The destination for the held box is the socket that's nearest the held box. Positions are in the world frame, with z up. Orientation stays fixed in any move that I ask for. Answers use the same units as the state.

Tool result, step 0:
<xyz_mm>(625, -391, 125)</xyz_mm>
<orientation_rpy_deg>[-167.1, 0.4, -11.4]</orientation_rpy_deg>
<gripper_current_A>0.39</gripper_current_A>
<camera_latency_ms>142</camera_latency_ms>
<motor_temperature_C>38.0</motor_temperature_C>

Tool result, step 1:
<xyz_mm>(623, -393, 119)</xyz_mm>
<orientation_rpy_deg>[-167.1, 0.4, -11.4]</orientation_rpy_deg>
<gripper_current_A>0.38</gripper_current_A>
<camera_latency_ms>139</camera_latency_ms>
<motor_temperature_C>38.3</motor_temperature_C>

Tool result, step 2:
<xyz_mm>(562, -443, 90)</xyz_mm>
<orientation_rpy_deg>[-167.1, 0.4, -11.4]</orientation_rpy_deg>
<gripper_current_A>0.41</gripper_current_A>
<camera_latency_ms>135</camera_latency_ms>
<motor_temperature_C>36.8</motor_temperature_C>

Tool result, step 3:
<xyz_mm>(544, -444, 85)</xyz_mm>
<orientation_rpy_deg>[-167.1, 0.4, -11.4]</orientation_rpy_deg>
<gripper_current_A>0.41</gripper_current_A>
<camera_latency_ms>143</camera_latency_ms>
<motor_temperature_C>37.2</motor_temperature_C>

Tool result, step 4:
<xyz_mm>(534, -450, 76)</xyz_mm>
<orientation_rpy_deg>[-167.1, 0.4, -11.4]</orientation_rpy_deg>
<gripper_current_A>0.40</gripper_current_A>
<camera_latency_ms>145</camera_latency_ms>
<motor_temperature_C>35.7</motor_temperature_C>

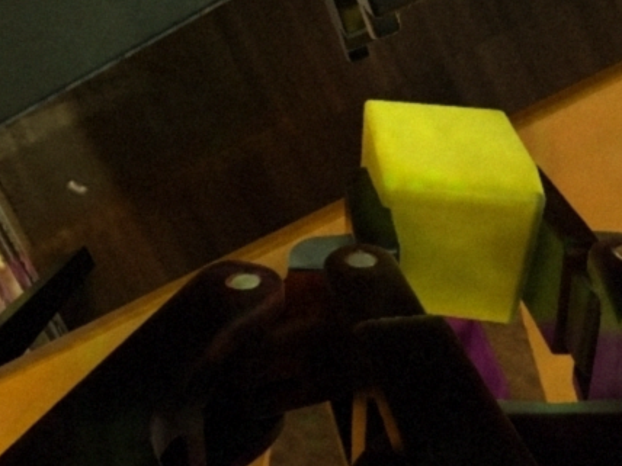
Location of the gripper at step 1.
(623, -393, 119)

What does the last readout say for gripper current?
0.40 A
